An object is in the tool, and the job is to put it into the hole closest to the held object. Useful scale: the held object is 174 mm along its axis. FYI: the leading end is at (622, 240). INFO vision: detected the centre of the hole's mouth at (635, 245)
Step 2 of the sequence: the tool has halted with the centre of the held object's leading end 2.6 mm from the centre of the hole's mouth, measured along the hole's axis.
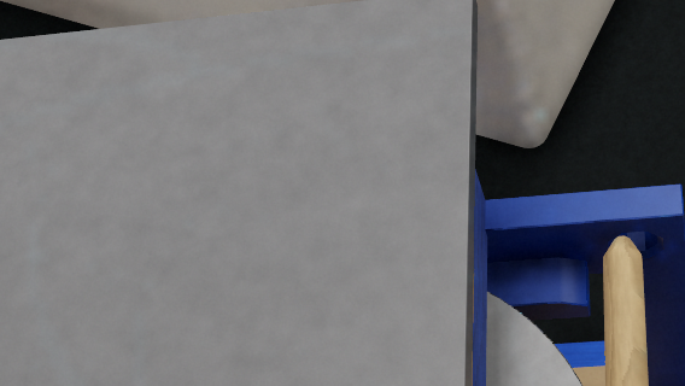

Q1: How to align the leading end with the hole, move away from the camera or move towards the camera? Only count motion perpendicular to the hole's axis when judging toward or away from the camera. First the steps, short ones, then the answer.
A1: Leading end at (622, 240), hole at (635, 245)
Gap along the axis ≈ 2.6 mm
Pushed straight in, it lands at (621, 230)
Its miss has a component of 16.2 px towards the camera
Scale that way ≈ 2.3 px/mm
Offset = 16.2 / 2.3 = 7.0 mm
Answer: away
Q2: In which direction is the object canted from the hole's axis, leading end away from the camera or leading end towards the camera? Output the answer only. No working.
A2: away
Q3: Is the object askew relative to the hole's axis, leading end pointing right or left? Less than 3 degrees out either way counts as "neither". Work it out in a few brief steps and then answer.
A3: Leading end at (622, 240)
30 mm back along its center line: (626, 351)
If it were straight, that would be at (629, 371)
The difference has a component of 2.0 px left
At about 5.11 px/mm, that's 2.0 / 5.11 = 0.4 mm
Its rear end leans asin(0.4 / 30) = 1° that way, so its leading end points right
Answer: neither
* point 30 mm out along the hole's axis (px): (643, 373)
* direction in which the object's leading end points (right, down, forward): [0.05, -0.72, 0.69]
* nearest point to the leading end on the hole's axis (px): (636, 255)
